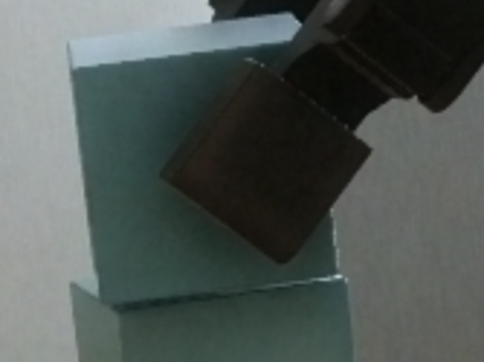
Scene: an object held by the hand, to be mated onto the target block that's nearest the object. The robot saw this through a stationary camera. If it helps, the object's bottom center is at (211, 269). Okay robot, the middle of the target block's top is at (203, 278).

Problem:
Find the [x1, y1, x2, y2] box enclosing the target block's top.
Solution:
[66, 247, 349, 312]
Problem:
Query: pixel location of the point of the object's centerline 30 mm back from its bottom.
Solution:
(185, 39)
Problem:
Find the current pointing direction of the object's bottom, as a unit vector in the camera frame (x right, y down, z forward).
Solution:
[0.13, 0.97, 0.21]
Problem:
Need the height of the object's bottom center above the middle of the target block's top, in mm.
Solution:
1.7 mm
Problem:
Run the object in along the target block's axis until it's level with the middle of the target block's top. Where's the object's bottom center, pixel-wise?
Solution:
(212, 282)
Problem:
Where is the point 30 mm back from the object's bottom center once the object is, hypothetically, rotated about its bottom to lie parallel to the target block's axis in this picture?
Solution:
(185, 38)
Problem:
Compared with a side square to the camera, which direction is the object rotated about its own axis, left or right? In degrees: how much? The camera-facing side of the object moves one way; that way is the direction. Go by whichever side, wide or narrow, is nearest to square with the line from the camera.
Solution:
right, 2.8 deg
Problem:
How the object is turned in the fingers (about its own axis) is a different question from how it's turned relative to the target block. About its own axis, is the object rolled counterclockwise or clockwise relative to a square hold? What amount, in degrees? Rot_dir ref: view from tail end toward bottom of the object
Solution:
clockwise, 10.0 deg
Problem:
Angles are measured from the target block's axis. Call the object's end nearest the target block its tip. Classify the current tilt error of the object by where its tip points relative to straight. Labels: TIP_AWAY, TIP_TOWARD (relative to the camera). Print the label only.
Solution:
TIP_AWAY
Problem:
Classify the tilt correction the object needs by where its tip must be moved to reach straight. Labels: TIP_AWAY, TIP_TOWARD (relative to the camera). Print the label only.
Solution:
TIP_TOWARD
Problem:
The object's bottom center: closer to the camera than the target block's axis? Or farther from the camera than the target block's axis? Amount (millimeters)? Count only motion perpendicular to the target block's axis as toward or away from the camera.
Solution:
Unclear from this view: probably between 8.0 mm closer and 3.0 mm farther. I'd look again from closer, or from another side.
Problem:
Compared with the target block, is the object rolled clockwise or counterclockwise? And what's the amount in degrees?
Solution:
clockwise, 11.1 deg
